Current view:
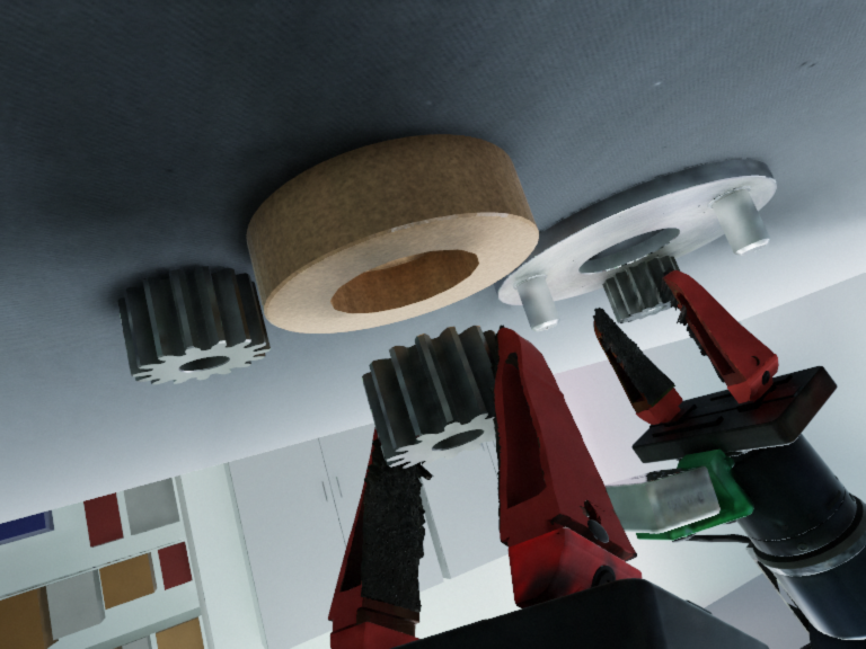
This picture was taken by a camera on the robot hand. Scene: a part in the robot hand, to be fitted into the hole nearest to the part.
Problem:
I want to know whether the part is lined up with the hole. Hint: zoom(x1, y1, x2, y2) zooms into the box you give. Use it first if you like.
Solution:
zoom(280, 180, 570, 470)
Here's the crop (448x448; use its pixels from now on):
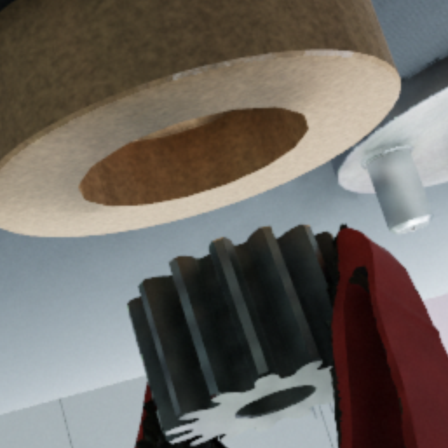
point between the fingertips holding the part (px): (248, 304)
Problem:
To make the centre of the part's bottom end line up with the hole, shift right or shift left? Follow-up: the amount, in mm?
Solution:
left, 0.2 mm
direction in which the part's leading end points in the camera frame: [-0.31, -0.86, 0.41]
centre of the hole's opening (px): (195, 161)
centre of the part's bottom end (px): (233, 279)
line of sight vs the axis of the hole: 72.4°
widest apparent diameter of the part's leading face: 218 px
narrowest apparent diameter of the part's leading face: 79 px
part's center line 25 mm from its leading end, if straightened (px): (272, 405)
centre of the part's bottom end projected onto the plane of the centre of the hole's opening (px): (196, 161)
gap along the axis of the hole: 25.0 mm
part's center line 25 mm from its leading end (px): (275, 401)
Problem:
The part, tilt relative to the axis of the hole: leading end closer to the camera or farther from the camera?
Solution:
farther
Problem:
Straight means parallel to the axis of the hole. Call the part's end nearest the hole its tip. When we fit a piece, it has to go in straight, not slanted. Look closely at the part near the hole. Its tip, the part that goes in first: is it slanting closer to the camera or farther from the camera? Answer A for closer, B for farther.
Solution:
B
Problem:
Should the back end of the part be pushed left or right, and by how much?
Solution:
Left, 1.7°
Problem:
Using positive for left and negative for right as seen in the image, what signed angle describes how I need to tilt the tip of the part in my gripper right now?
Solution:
-1.7°
